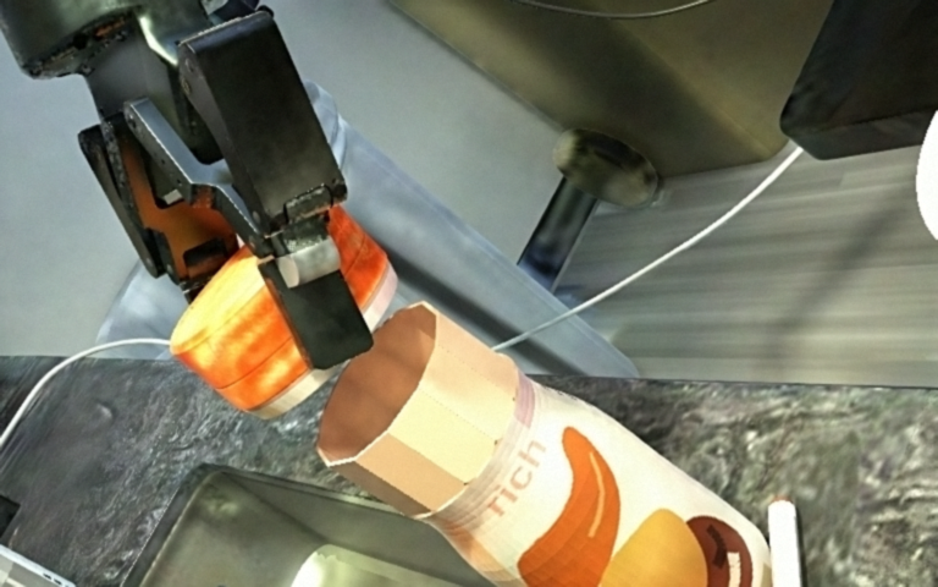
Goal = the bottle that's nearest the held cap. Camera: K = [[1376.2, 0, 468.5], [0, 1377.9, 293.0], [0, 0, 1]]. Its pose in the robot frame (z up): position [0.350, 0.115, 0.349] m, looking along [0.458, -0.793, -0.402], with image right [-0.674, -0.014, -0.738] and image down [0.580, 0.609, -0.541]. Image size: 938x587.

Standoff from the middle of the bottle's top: 19.9 mm
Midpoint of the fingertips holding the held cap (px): (307, 386)
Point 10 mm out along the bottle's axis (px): (353, 366)
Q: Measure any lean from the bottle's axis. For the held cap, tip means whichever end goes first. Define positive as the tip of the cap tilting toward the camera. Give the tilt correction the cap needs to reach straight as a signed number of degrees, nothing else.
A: -6
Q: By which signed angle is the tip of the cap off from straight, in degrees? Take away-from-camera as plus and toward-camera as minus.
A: -6°
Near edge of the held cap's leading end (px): (350, 357)
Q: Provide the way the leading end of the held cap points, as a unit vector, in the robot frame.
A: [0.07, 0.17, -0.98]
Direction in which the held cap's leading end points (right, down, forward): [0.68, 0.67, 0.29]
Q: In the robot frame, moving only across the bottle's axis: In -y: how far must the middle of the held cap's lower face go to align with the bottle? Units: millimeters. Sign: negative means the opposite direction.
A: -6.0
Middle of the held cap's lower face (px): (327, 343)
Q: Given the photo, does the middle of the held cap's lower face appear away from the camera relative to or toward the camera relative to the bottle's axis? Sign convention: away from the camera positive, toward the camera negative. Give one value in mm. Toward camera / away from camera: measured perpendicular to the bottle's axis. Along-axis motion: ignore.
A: 6.5
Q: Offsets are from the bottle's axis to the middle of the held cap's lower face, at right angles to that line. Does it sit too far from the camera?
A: Yes.
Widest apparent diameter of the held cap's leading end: 199 px
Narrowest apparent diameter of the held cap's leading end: 48 px
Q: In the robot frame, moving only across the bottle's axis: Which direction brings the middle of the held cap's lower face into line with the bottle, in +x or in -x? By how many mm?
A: 2.9 mm -x
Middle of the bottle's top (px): (376, 381)
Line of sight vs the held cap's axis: 76 degrees
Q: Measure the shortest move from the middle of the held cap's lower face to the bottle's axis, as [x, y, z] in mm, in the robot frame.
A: [-2.9, 6.0, 0.0]
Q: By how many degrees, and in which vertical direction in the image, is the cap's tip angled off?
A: 9° down
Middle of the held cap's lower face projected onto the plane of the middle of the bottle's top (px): (372, 374)
